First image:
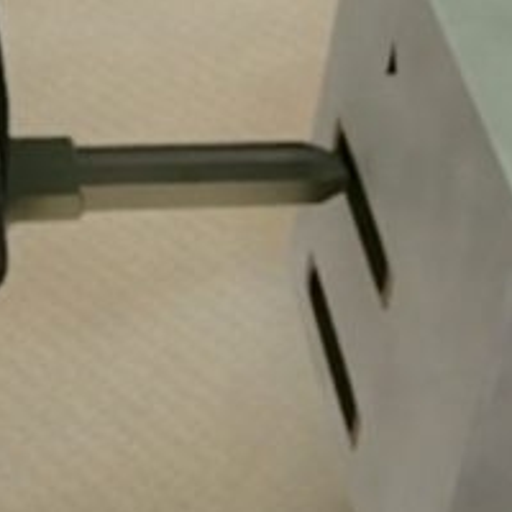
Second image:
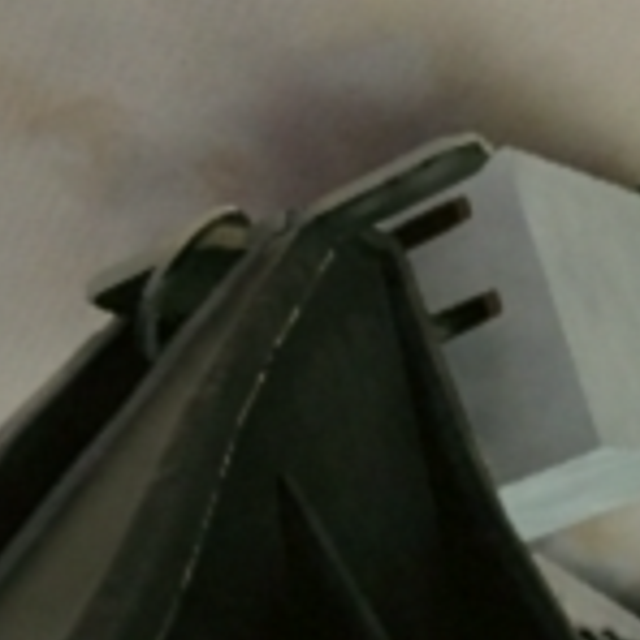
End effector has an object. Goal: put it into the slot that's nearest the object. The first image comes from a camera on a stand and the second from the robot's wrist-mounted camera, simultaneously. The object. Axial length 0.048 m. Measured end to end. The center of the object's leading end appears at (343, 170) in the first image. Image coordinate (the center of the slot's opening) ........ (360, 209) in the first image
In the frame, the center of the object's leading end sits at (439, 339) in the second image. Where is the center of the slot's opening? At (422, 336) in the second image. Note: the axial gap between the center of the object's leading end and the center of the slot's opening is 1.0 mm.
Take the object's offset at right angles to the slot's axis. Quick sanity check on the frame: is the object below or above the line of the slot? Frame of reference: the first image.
Above

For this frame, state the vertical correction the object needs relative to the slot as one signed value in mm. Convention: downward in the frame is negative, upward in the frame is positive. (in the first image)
-2.6 mm
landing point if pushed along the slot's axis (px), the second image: (444, 340)
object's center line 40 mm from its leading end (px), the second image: (191, 258)
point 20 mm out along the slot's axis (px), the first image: (67, 191)
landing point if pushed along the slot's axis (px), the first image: (357, 171)

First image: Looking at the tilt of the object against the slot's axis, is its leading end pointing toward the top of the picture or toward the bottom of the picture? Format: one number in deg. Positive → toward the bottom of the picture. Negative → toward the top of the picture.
-5

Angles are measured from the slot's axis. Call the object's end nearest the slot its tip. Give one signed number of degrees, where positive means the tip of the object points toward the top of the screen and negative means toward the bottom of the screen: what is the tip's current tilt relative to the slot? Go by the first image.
5
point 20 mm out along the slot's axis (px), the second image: (314, 320)
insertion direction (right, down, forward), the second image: [0.55, 0.18, 0.81]

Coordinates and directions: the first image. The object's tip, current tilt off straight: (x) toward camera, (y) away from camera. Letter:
x

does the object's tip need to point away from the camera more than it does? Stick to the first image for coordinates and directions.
yes
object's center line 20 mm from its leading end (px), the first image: (49, 178)

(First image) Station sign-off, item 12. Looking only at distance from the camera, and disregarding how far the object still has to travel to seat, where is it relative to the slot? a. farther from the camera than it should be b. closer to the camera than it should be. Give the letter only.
a

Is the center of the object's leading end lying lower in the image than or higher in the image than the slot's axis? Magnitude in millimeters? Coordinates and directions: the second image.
lower, 0.1 mm
